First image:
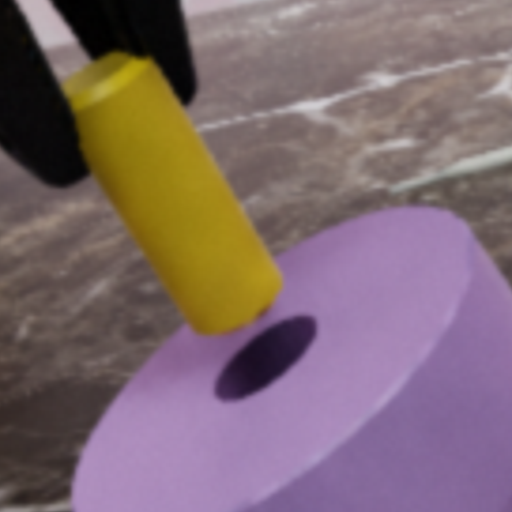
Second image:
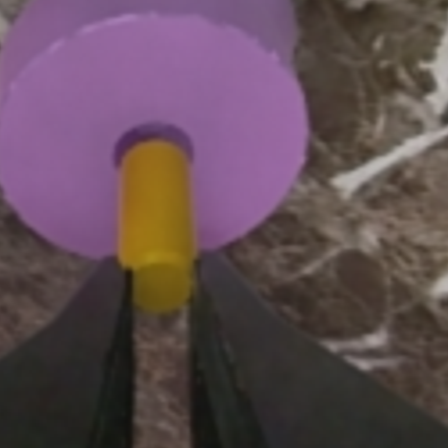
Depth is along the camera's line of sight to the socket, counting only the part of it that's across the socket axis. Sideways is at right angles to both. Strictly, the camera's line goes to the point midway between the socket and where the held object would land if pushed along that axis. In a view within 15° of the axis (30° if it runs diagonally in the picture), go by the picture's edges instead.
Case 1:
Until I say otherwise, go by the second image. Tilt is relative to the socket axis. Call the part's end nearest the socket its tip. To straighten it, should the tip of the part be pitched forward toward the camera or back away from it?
The tip should be pitched forward toward the camera.
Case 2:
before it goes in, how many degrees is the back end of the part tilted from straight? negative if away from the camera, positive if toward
+7°
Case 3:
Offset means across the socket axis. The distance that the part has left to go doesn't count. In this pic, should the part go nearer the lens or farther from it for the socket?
Farther
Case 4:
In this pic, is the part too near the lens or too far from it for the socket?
Too near
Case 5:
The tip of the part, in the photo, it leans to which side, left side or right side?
right
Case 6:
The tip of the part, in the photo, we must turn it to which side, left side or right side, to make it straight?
left
